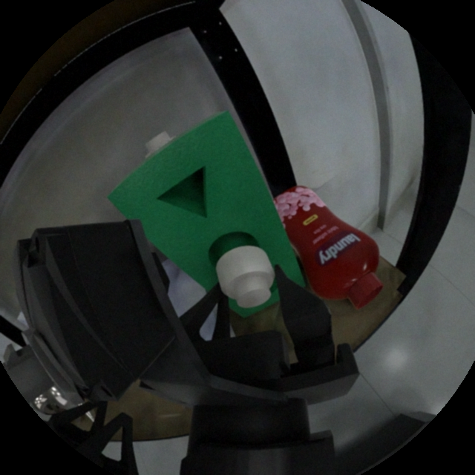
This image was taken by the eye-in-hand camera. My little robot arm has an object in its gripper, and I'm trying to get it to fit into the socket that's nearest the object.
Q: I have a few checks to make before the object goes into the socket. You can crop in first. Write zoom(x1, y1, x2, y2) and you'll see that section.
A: zoom(160, 200, 280, 320)
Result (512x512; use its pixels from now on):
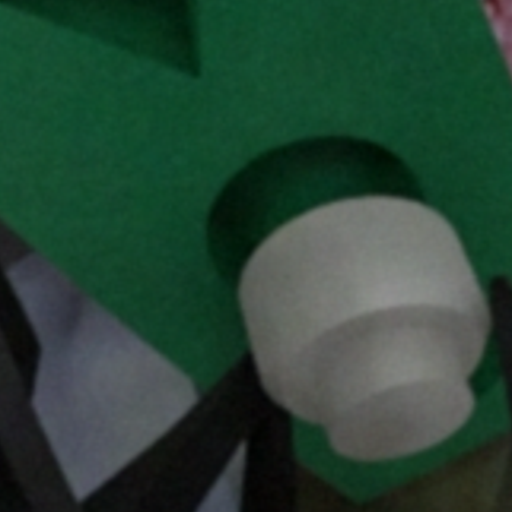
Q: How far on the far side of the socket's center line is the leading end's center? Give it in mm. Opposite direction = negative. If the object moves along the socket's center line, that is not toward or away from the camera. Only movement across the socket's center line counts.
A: 5
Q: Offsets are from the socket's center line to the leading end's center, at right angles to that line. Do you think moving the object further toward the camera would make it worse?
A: No
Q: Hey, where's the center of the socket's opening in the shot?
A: (318,230)
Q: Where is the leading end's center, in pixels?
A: (352,281)
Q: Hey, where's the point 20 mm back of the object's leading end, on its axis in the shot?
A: (380,362)
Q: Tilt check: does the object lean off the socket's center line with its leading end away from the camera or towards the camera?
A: towards
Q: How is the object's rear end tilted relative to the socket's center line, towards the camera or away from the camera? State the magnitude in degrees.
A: 4° away
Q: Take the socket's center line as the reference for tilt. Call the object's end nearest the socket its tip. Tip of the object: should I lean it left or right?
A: Left.
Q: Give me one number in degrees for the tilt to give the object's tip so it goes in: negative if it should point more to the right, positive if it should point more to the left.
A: +2°
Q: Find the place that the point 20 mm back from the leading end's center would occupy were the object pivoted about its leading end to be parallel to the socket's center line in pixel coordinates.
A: (382,358)
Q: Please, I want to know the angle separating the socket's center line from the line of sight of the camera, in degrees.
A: 45
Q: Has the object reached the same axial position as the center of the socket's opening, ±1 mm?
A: no
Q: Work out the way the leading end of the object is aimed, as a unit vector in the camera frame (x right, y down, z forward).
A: [-0.24, -0.65, 0.72]
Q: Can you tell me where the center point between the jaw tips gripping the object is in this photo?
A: (382,336)
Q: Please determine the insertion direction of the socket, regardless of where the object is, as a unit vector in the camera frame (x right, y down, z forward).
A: [-0.25, -0.59, 0.76]
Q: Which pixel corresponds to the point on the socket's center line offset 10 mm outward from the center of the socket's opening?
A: (330,263)
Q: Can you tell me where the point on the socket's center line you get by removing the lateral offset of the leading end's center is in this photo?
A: (333,270)
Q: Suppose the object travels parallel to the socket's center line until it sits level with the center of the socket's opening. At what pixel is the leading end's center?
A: (337,241)
